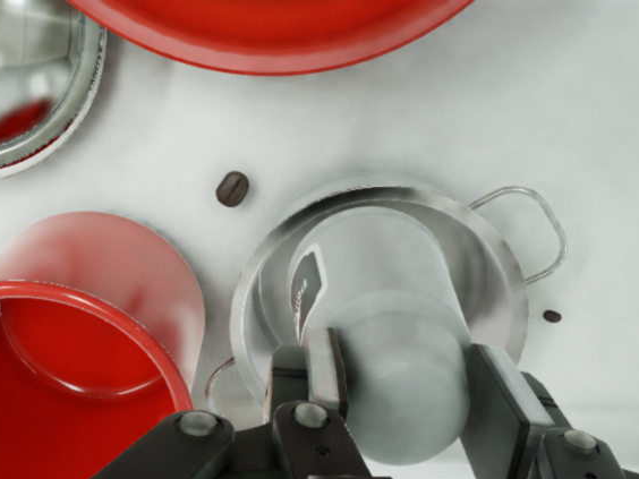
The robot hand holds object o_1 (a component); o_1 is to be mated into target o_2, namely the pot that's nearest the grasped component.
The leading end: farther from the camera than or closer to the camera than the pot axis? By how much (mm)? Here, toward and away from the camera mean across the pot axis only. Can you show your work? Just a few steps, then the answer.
Leading end at (367, 282), pot at (378, 329)
Gap along the axis ≈ 19.7 mm
Pushed straight in, it lands at (360, 257)
Its miss has a component of 74.1 px closer to the camera
Scale that way ≈ 2.8 px/mm
Offset = 74.1 / 2.8 = 26.5 mm
=> Closer, 26.5 mm
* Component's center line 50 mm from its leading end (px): (390, 367)
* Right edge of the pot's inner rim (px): (515, 296)
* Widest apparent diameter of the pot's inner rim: 275 px
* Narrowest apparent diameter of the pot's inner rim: 243 px
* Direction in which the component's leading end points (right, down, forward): [-0.02, -0.38, 0.92]
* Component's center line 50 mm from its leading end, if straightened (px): (389, 368)
